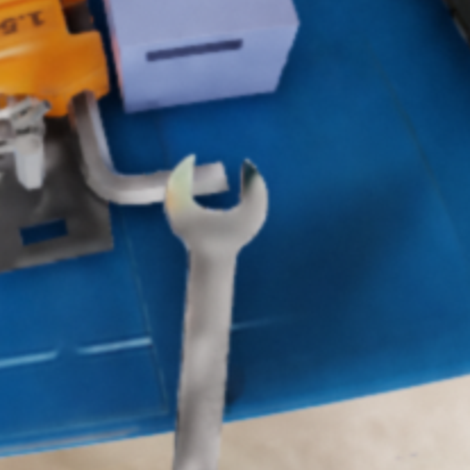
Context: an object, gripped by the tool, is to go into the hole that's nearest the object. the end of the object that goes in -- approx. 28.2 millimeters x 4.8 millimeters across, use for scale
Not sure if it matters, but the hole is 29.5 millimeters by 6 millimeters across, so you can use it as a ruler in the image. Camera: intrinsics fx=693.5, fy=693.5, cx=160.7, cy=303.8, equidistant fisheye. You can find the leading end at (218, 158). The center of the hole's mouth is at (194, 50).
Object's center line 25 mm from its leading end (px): (212, 247)
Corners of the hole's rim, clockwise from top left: (145, 52), (243, 38), (241, 48), (145, 62)
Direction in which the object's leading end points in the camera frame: [0.08, -0.99, 0.08]
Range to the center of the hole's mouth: 21.0 cm
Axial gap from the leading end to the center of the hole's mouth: 36 mm
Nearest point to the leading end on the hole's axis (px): (220, 161)
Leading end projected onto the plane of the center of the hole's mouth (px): (192, 46)
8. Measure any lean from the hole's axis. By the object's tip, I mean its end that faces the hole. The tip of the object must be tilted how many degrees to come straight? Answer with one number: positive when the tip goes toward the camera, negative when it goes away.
-3°
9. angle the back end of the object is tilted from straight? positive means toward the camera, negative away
-3°
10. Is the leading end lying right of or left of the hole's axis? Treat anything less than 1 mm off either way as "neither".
neither
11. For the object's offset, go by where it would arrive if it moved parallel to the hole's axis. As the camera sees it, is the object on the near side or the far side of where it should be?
the near side
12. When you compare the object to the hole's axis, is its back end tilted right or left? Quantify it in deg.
16 deg left
